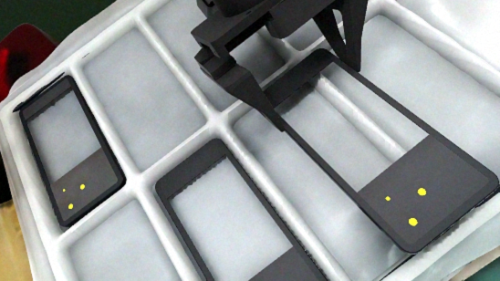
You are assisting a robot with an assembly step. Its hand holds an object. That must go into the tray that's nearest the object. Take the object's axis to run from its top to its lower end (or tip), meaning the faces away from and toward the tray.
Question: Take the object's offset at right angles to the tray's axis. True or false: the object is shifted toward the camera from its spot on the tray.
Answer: False

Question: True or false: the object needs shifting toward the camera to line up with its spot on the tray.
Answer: True

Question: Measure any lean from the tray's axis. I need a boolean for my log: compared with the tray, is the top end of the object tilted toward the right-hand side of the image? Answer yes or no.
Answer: no

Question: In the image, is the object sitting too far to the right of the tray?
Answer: Yes

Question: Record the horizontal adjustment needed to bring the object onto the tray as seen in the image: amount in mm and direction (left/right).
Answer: 23.0 mm left

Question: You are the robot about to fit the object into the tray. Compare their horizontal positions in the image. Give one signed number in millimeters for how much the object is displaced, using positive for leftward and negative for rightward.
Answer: -23.0 mm

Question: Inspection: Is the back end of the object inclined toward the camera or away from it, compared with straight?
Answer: The back end is inclined 4° away from the camera.
